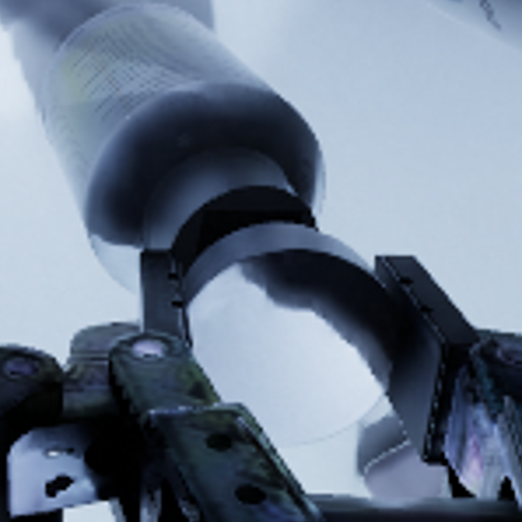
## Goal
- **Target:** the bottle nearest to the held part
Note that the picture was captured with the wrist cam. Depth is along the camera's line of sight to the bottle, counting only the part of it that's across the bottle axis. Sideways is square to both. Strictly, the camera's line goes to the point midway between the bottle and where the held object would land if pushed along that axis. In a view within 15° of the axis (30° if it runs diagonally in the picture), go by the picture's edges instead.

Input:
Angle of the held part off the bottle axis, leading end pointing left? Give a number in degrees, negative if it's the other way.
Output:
-6

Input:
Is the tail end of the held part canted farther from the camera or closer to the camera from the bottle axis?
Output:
closer

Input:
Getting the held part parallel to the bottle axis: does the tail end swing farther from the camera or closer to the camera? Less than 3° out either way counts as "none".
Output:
farther

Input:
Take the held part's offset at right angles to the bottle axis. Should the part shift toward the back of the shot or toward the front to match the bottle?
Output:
Toward the front

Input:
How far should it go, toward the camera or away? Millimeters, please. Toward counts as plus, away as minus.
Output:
+3.8 mm

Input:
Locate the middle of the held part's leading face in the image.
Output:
(271, 311)

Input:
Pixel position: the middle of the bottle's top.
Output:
(243, 256)

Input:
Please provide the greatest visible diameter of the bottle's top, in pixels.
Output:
162

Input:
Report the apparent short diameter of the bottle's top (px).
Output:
126

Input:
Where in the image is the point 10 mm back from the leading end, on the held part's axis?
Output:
(280, 336)

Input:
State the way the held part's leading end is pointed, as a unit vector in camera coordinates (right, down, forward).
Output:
[0.06, -0.37, 0.93]

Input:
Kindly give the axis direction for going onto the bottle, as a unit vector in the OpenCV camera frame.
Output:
[-0.17, -0.50, 0.85]

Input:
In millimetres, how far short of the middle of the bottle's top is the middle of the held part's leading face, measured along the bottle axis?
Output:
14.1 mm

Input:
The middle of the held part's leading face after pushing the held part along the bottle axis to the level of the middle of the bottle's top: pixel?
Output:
(245, 272)

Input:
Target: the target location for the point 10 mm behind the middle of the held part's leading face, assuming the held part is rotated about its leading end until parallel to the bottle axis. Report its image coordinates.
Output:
(292, 342)
